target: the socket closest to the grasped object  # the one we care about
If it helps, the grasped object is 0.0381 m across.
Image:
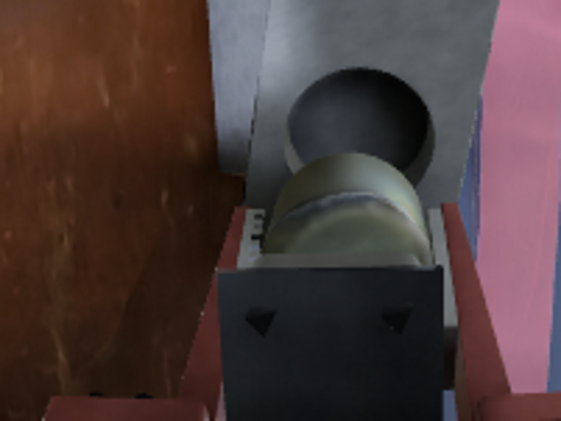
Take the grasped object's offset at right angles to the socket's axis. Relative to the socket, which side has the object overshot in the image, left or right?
Left
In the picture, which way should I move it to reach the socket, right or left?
right
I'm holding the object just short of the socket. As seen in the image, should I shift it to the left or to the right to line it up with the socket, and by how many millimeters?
To the right, 4 mm
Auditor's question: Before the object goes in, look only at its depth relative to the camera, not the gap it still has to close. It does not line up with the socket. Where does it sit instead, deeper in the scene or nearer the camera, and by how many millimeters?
Deeper in the scene, 20 mm
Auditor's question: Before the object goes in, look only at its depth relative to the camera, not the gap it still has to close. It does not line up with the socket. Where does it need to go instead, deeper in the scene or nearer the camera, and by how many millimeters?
Nearer the camera, 20 mm
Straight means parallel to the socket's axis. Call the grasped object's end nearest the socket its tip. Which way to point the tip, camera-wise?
Toward the camera.
